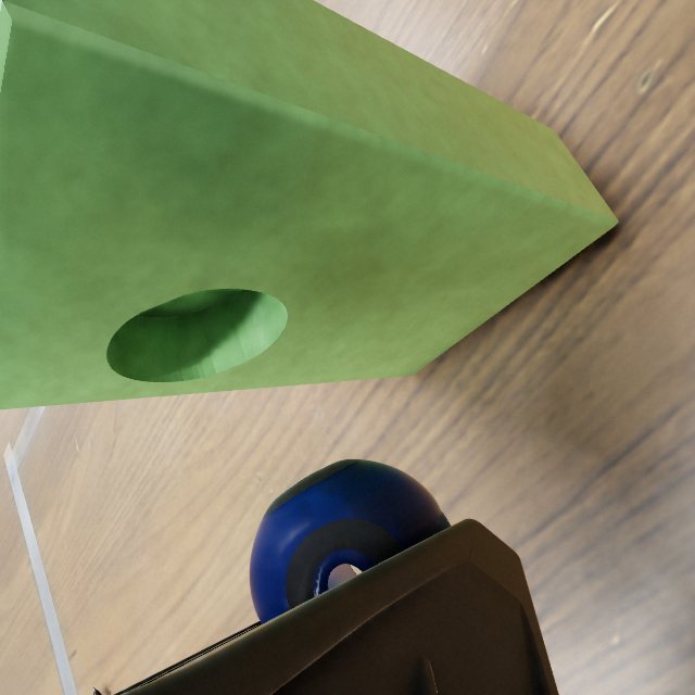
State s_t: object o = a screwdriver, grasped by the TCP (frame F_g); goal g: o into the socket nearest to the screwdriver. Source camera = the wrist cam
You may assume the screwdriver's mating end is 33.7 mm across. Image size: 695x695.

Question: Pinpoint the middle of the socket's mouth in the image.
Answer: (202, 340)
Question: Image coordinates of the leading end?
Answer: (305, 477)
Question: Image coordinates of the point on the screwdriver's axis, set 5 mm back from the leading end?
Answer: (320, 503)
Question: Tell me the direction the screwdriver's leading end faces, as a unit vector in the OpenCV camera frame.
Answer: [-0.51, -0.84, 0.18]
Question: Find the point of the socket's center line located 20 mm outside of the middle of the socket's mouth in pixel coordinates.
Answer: (229, 432)
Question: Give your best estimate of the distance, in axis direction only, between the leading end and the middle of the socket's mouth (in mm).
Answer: 34
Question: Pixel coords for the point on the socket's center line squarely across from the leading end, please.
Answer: (250, 503)
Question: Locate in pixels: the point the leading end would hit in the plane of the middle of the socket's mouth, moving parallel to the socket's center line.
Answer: (249, 313)
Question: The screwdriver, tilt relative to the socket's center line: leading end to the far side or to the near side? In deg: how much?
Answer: 9 degrees to the near side
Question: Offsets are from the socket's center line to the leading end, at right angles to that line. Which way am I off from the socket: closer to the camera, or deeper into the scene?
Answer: Closer to the camera.
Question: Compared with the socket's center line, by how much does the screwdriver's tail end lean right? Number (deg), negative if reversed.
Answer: 11
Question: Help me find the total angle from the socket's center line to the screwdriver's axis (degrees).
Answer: 14
